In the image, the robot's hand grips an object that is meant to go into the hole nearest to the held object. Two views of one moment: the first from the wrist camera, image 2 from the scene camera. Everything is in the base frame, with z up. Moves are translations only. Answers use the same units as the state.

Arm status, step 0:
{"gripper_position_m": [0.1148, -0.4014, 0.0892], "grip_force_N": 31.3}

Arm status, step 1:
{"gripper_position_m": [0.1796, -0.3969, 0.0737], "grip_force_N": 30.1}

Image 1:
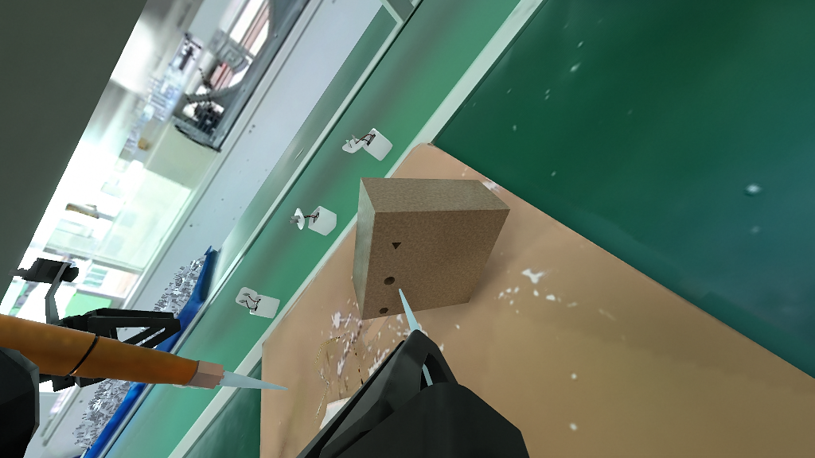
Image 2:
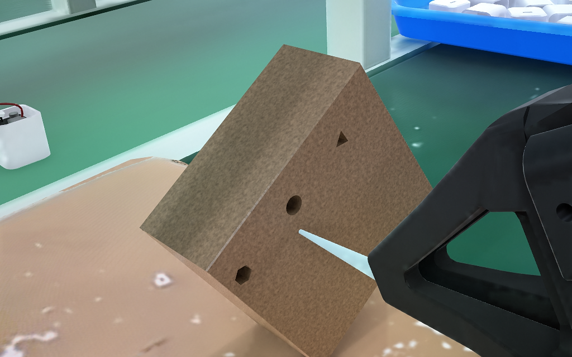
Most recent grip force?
30.1 N
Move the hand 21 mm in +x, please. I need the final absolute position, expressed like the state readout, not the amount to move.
[0.2006, -0.3969, 0.0737]
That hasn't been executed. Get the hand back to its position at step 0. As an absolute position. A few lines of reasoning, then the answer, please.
Now at [0.1796, -0.3969, 0.0737]
Move by [-0.0648, -0.0045, 0.0155]
x: 0.1796 - 0.0648 = 0.1148
y: -0.3969 - 0.0045 = -0.4014
z: 0.0737 + 0.0155 = 0.0892
So: [0.1148, -0.4014, 0.0892]
